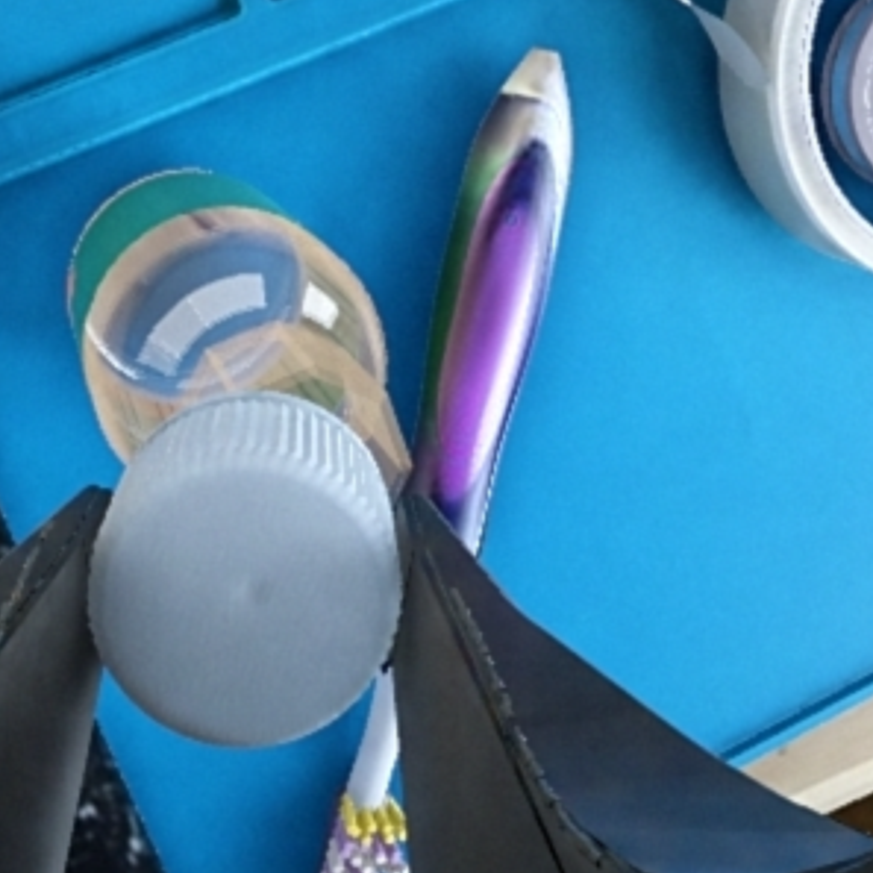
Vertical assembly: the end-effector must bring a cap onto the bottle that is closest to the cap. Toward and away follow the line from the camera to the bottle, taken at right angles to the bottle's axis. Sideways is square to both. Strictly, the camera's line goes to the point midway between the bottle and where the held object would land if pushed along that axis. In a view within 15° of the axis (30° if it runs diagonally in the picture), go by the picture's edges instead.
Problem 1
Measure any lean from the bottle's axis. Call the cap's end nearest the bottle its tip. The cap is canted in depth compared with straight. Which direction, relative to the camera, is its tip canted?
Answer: Away from the camera

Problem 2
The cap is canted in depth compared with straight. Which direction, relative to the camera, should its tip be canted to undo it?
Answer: Toward the camera

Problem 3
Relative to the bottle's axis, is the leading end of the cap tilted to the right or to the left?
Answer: right

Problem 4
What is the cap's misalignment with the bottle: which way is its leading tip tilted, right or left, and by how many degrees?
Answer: Right, 10 degrees

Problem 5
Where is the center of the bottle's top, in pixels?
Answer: [307, 471]

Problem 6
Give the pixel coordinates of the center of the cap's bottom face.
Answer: [252, 524]

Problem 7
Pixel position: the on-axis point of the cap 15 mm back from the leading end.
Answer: [246, 573]

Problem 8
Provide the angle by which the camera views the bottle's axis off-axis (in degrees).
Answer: 26

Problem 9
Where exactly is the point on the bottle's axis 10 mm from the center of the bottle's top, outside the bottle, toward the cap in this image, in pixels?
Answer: [328, 504]

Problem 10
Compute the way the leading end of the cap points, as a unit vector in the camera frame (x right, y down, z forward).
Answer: [-0.02, -0.11, 0.99]

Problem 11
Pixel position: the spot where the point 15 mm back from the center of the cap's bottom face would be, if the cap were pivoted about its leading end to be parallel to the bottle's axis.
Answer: [281, 583]

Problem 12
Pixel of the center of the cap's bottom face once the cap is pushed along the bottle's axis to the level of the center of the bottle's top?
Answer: [242, 503]

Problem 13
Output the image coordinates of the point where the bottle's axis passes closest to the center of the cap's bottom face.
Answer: [319, 489]
